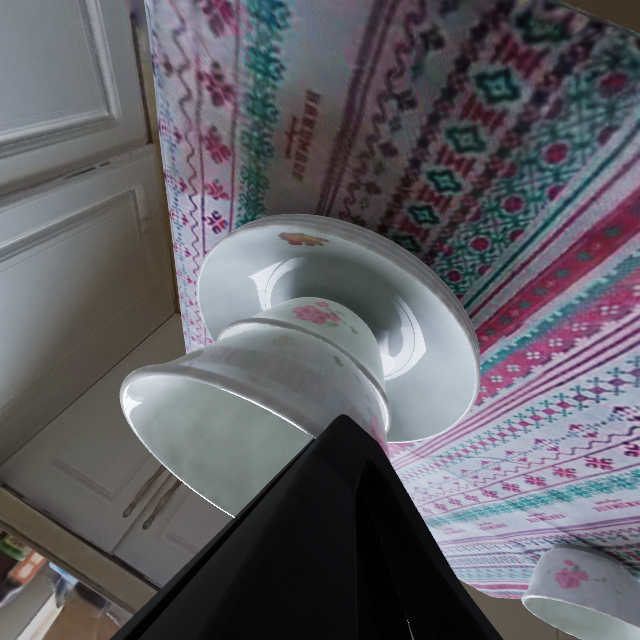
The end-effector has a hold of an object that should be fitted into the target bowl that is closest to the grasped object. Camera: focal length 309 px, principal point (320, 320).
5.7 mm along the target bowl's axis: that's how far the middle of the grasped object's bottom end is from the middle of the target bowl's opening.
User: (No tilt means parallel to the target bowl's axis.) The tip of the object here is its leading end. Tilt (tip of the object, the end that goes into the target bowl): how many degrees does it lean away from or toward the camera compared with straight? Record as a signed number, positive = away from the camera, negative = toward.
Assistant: 5°

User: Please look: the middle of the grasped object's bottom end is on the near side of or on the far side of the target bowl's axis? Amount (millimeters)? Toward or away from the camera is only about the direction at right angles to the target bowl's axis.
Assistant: near side, 33.7 mm

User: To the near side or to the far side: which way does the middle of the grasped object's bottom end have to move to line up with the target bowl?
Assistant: far side

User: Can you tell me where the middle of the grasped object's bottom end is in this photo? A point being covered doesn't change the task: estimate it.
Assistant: (309, 373)

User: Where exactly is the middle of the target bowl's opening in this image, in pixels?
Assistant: (296, 392)

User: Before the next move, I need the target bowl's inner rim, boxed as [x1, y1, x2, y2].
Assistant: [220, 324, 383, 444]

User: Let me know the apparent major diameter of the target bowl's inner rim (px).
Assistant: 182 px

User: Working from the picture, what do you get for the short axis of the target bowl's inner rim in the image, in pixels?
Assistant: 89 px

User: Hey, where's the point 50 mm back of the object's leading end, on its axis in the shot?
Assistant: (254, 471)

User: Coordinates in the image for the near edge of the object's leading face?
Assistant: (328, 339)

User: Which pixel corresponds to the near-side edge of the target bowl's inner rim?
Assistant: (322, 344)

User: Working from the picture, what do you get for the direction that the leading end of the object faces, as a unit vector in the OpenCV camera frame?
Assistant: [0.37, -0.58, 0.72]

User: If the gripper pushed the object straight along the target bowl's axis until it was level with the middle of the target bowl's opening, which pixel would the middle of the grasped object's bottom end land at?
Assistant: (314, 364)

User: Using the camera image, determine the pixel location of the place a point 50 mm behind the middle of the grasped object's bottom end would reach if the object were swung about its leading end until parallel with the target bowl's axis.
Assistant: (253, 475)
